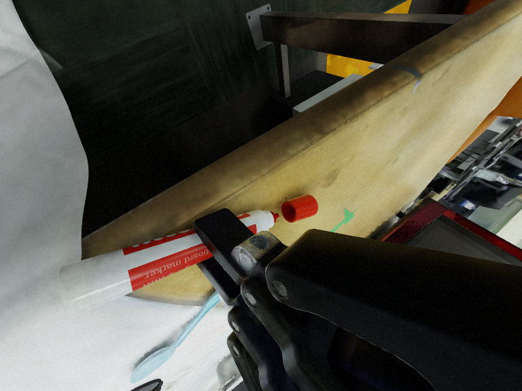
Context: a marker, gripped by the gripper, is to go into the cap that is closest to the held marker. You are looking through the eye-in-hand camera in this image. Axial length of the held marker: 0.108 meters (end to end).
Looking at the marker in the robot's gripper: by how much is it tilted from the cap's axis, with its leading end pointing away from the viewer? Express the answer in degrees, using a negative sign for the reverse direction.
7
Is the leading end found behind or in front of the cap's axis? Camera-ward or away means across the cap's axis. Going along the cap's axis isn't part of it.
behind
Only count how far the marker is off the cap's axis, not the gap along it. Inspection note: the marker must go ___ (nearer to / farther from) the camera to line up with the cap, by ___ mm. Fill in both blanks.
Nearer to, 4.2 mm
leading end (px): [277, 215]
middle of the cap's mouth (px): [288, 211]
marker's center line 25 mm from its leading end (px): [251, 225]
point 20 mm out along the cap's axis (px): [266, 219]
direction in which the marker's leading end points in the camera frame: [0.75, -0.18, 0.64]
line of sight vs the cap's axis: 50 degrees
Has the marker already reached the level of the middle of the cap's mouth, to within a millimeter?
no
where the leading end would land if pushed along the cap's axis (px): [285, 213]
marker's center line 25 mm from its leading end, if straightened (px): [248, 224]
